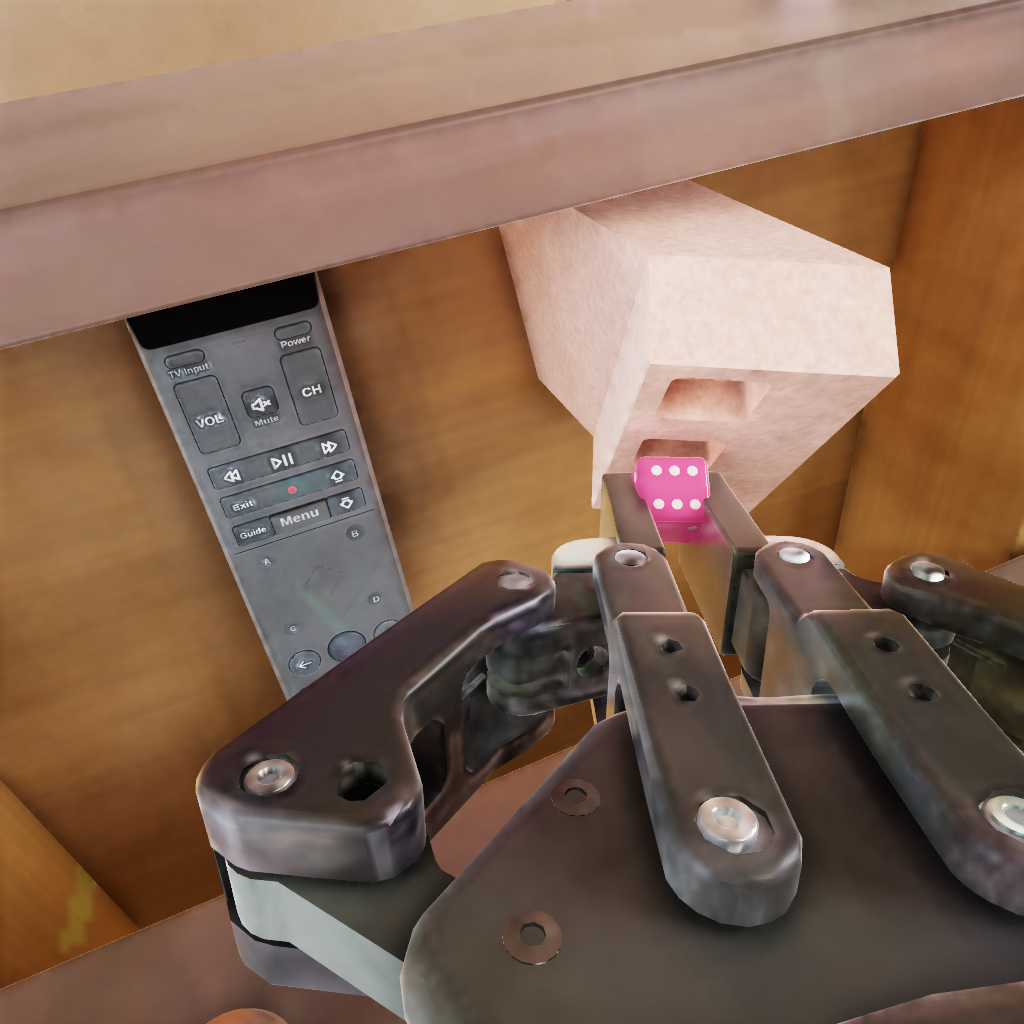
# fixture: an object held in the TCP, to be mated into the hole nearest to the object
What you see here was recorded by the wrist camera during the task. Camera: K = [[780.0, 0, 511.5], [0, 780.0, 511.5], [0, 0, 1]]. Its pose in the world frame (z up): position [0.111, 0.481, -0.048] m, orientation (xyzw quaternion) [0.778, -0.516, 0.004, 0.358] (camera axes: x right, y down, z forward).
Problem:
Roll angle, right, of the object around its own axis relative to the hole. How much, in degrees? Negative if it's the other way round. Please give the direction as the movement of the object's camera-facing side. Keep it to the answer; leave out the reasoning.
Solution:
+1
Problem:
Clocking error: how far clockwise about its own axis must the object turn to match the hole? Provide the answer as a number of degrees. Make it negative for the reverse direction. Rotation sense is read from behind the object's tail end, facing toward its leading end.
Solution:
-1
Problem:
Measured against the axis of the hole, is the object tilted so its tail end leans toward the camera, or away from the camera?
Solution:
Toward
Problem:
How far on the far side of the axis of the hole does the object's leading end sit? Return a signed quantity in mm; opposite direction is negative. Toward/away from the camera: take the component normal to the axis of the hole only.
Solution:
-7.9
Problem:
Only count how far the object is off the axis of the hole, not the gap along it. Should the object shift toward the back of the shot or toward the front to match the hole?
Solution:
Toward the back
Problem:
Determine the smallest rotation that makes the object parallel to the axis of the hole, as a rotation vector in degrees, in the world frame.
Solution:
[0, -5, 0]
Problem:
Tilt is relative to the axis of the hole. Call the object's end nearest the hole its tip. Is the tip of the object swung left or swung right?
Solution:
It's swung left.
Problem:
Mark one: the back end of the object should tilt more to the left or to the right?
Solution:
left
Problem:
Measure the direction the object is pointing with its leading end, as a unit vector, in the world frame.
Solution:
[0.62, 0.00, -0.78]
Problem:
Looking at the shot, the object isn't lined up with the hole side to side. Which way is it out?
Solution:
Left
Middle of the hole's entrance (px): (677, 455)
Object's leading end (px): (665, 468)
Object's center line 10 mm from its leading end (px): (668, 514)
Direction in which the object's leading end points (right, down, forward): [0.00, -0.94, 0.35]
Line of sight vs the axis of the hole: 69°
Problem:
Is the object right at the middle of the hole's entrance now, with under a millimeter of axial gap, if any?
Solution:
No
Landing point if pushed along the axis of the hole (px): (665, 441)
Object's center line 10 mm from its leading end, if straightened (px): (665, 515)
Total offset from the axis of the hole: 8.3 mm
